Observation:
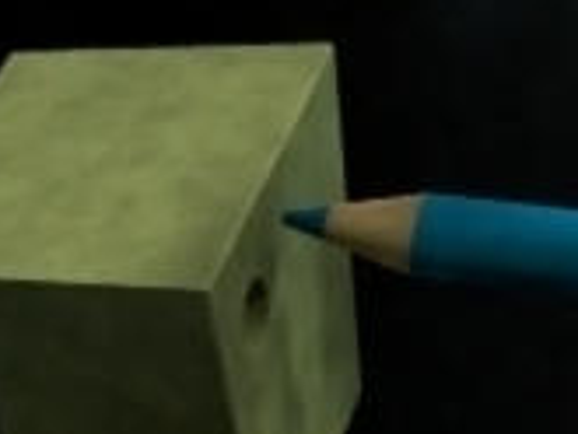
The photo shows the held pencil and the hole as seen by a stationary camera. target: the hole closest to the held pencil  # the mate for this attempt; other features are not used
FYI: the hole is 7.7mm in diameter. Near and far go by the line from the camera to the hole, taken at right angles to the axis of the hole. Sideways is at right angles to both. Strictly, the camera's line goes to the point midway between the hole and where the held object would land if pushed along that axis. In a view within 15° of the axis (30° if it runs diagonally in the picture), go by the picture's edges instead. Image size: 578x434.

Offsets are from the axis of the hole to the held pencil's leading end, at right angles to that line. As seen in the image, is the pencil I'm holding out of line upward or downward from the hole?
upward

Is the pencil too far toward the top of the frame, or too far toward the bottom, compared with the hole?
Too far toward the top

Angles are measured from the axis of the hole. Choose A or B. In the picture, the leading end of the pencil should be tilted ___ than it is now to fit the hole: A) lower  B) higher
A

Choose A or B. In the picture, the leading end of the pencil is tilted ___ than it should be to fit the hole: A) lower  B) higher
B

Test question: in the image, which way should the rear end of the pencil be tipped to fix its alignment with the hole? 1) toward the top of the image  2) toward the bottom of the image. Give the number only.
1
